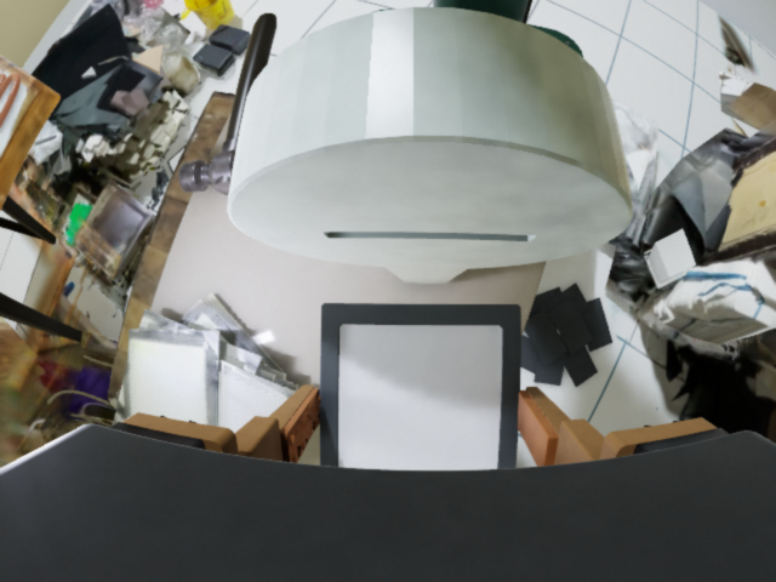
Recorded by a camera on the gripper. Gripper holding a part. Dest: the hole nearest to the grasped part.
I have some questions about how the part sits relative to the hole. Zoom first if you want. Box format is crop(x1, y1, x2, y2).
crop(210, 80, 650, 520)
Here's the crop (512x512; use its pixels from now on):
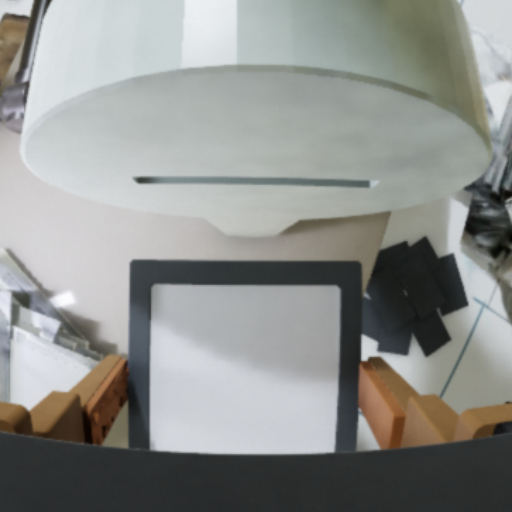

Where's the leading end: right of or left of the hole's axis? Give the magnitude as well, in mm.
2.5 mm left

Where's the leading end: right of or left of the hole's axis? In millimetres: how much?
2.5 mm left
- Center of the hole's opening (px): [256, 181]
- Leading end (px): [246, 260]
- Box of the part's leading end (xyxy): [131, 259, 360, 261]
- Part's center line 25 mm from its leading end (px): [245, 348]
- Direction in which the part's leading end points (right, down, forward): [0.02, -0.99, 0.12]
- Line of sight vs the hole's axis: 75°
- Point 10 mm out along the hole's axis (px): [255, 214]
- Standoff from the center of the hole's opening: 23.3 mm
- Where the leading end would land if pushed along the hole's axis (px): [247, 181]
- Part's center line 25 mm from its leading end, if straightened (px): [243, 348]
